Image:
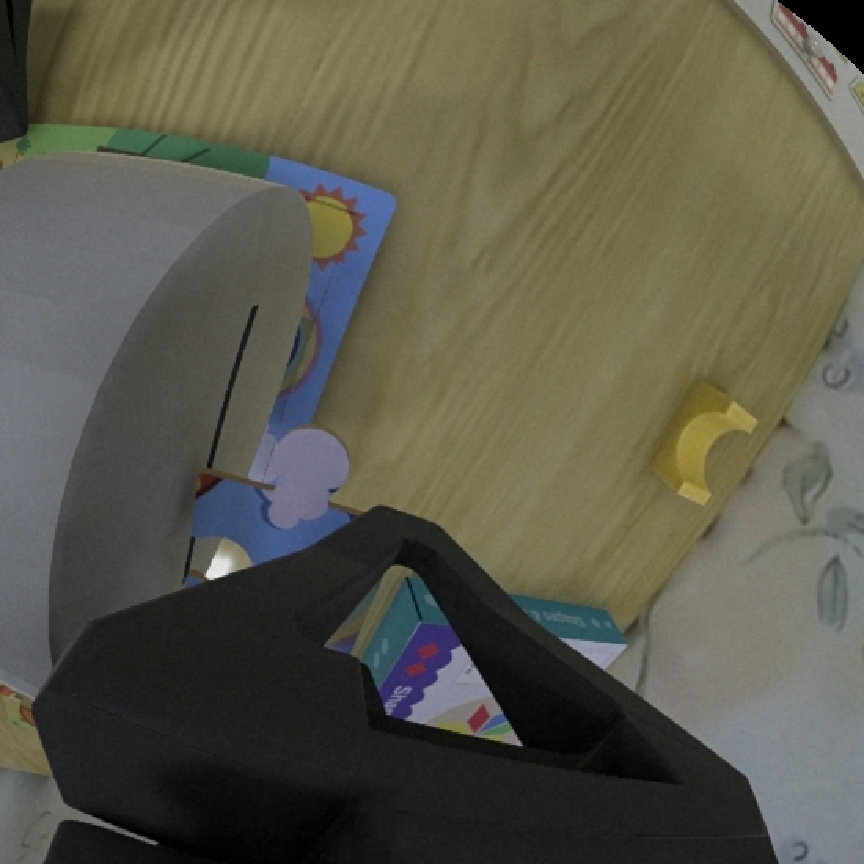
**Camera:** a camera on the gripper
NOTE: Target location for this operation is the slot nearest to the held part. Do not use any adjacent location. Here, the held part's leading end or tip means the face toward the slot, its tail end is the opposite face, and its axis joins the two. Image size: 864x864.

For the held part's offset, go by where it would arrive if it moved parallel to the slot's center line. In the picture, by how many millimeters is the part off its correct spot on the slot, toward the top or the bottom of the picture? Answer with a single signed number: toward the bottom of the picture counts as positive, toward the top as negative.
+20.1 mm

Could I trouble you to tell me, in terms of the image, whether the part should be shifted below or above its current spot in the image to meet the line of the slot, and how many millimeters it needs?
Above, 20.1 mm

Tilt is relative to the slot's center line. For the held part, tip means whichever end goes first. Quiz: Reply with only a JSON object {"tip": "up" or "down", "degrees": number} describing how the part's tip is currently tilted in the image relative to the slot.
{"tip": "down", "degrees": 6}

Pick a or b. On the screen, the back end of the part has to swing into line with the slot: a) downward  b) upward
a
